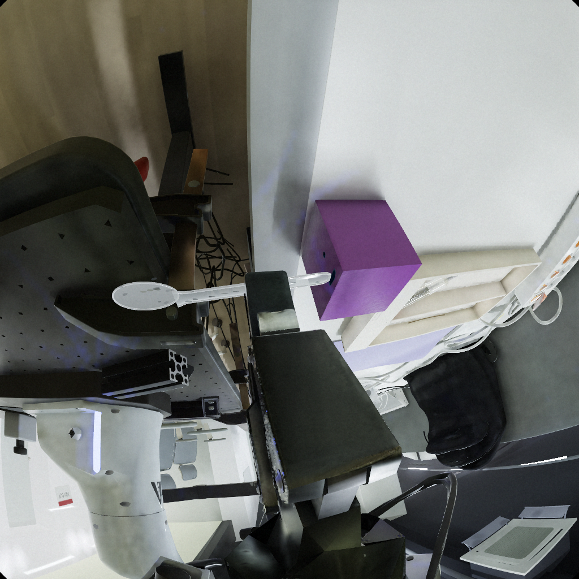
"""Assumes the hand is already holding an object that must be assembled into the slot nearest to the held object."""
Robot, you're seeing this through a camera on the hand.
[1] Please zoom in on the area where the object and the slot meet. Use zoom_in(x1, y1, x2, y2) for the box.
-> zoom_in(270, 240, 370, 340)
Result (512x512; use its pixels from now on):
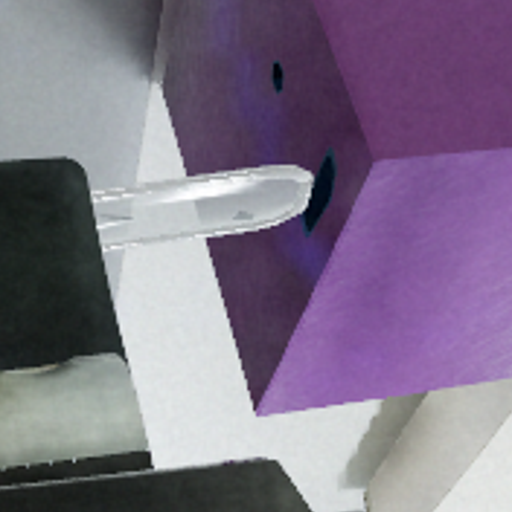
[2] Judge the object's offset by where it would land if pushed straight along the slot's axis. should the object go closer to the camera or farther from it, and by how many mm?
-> farther from the camera, 3.6 mm
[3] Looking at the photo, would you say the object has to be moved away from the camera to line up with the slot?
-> Yes
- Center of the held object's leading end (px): (307, 195)
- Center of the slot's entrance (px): (319, 197)
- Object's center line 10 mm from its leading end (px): (219, 205)
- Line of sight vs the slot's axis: 69°
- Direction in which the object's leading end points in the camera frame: [0.97, -0.12, 0.22]
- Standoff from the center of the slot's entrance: 0.28 cm
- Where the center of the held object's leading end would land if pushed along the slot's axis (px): (331, 193)
